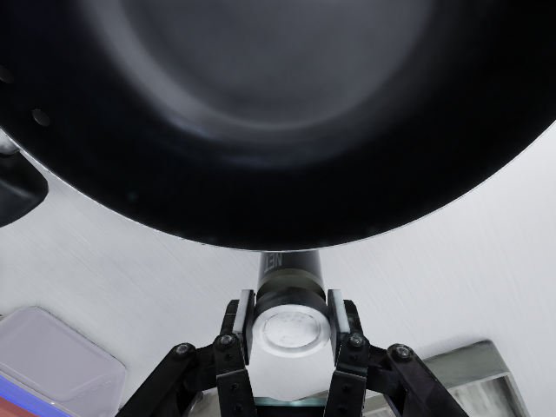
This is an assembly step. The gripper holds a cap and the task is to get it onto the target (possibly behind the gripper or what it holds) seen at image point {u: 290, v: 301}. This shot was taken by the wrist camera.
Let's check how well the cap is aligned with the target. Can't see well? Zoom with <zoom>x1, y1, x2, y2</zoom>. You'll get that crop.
<zoom>200, 240, 350, 390</zoom>
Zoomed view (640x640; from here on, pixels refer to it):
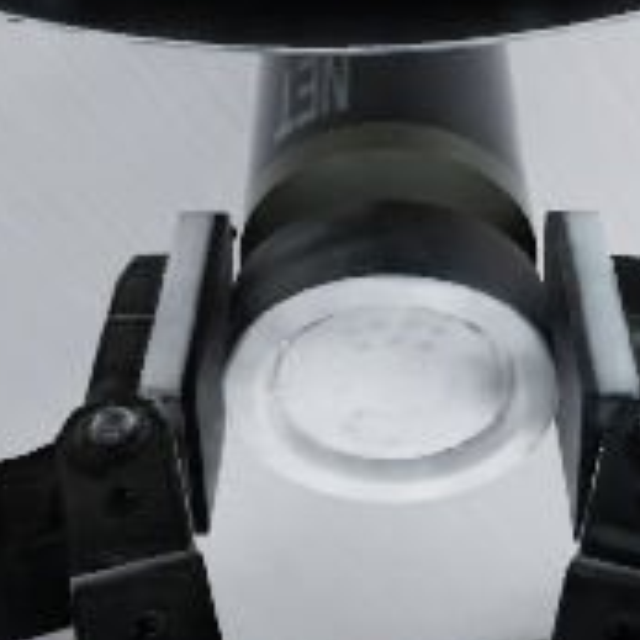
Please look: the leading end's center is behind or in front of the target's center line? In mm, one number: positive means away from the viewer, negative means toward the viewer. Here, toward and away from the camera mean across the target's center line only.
-3.2
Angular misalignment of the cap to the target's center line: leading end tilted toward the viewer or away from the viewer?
Toward
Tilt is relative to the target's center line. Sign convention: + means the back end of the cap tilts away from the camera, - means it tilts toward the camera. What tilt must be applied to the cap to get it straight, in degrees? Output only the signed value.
-1.6
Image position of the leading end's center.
[388, 315]
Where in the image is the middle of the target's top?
[387, 262]
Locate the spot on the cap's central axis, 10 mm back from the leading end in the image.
[389, 379]
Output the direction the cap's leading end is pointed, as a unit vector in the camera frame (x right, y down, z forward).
[0.01, -0.54, 0.84]
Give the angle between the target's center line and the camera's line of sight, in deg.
45.5
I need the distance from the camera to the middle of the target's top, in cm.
21.3 cm
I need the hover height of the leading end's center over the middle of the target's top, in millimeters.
12.2
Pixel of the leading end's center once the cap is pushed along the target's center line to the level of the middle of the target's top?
[387, 245]
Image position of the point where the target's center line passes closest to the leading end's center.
[388, 332]
